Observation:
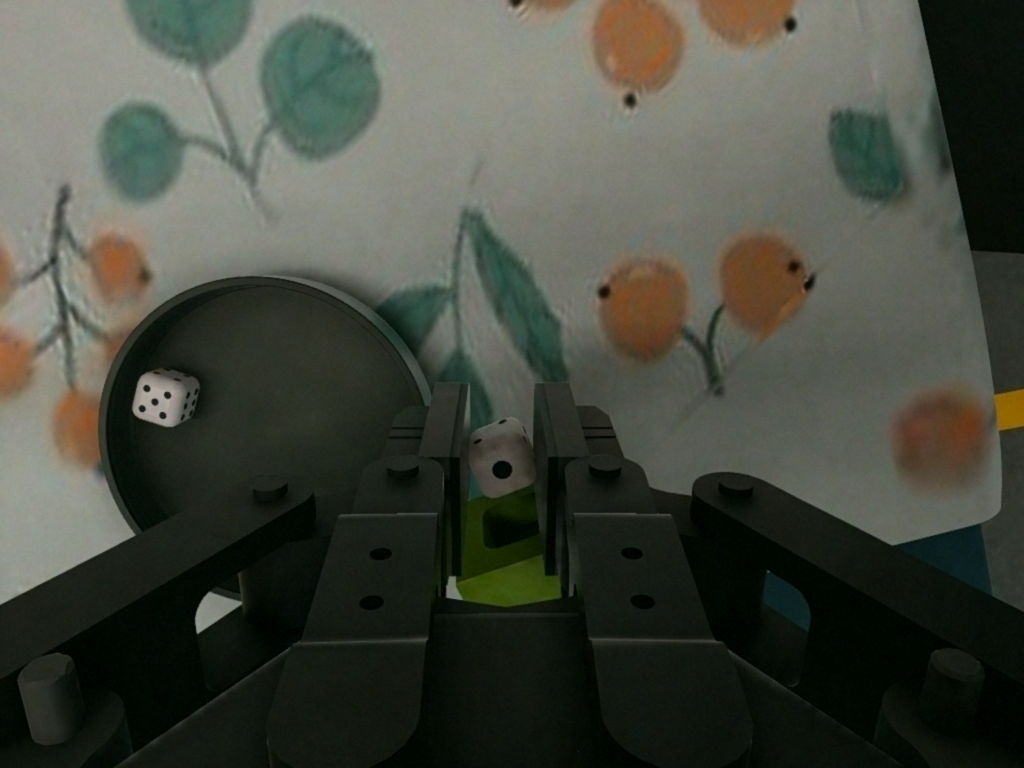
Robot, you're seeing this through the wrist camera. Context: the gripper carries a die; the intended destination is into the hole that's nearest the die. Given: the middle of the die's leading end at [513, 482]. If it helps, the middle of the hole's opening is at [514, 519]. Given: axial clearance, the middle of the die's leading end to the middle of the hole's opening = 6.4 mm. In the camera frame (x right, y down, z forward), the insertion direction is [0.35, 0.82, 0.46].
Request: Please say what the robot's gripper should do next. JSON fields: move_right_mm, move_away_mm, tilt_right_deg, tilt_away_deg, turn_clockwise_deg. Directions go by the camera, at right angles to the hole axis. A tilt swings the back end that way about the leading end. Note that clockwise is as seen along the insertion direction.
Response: {"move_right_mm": -2.9, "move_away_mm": -2.8, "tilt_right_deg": 0, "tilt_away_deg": -10, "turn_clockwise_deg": 1}
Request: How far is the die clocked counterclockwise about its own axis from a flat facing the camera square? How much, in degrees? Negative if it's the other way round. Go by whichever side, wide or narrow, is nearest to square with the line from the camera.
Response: -9.4
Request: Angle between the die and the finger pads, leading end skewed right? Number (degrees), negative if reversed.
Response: 23.1
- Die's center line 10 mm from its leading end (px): [494, 440]
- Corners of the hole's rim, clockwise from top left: [481, 509], [543, 488], [550, 530], [484, 552]
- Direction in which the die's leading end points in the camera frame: [0.39, 0.87, 0.30]
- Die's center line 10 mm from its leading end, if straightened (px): [496, 444]
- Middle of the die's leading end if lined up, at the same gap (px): [503, 495]
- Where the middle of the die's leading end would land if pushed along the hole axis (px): [524, 506]
